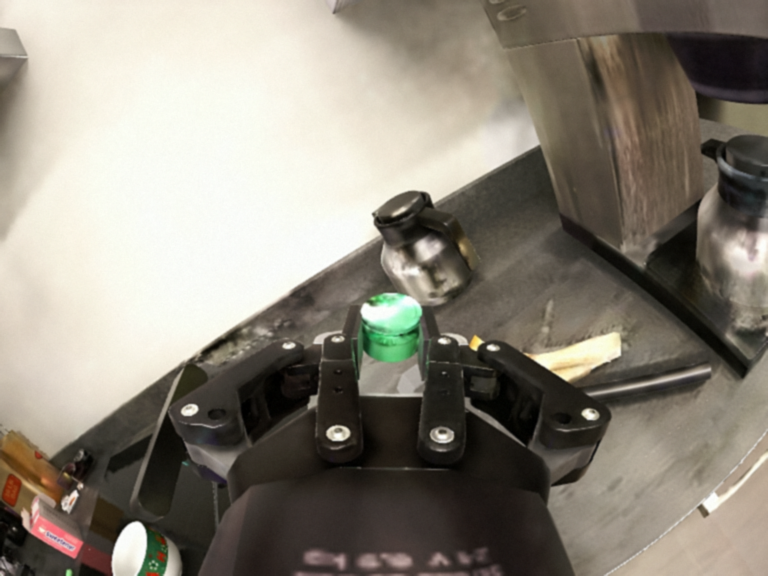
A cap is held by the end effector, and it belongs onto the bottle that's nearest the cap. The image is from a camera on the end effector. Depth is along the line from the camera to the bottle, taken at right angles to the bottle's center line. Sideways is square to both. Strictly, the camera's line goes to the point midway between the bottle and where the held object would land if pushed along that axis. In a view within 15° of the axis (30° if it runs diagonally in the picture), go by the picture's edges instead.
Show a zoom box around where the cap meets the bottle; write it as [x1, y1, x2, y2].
[310, 290, 450, 430]
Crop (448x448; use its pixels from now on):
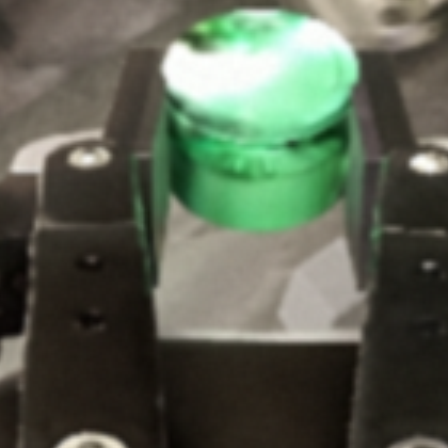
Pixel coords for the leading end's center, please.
(258, 163)
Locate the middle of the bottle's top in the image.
(342, 291)
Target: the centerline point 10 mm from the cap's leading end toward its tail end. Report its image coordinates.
(258, 116)
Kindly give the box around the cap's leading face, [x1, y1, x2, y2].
[163, 101, 353, 233]
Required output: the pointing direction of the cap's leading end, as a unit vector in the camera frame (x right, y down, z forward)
[0.01, 0.82, 0.57]
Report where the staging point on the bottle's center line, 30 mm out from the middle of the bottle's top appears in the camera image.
(264, 185)
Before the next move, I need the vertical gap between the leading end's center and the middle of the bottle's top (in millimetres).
31
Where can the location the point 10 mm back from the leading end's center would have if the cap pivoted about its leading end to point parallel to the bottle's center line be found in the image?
(229, 122)
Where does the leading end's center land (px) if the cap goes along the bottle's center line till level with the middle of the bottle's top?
(337, 273)
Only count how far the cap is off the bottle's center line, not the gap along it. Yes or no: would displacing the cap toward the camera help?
Yes
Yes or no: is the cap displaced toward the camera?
No
